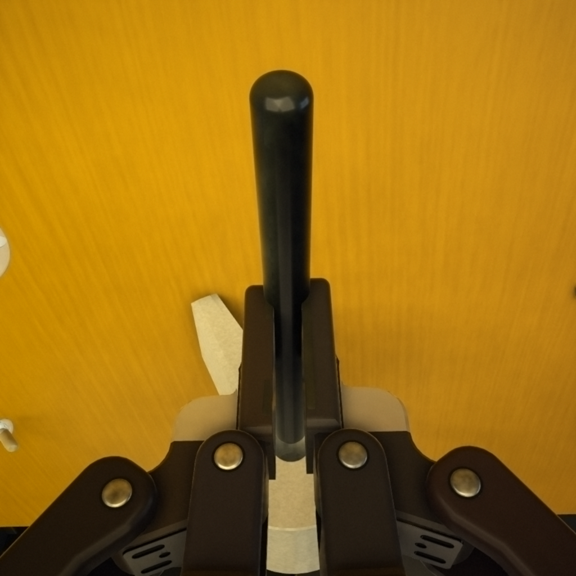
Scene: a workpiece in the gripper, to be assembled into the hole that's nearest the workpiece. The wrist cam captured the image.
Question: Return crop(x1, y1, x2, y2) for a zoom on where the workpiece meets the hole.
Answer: crop(210, 346, 440, 576)
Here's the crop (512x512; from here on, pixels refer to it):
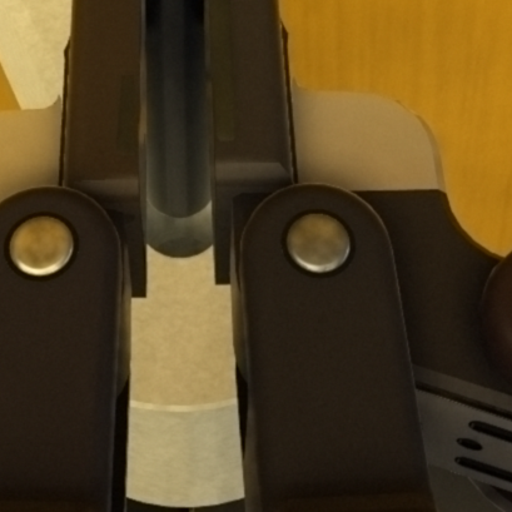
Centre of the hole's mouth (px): [180, 219]
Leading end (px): [179, 191]
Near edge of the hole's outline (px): [182, 258]
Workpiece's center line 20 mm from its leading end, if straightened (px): [175, 108]
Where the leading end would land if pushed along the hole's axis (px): [183, 271]
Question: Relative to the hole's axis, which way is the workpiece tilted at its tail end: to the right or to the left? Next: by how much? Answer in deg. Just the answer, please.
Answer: Right, 1°
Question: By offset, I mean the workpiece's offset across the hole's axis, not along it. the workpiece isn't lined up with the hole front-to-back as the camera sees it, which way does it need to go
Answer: back, away from the camera
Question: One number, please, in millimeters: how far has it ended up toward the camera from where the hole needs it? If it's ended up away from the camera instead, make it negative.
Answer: +9 mm
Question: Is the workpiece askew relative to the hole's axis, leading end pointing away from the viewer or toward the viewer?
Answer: Away
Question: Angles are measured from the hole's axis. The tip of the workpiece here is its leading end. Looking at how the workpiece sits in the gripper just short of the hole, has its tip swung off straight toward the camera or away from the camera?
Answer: Its tip has swung 6° away from the camera.
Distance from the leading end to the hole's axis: 9 mm
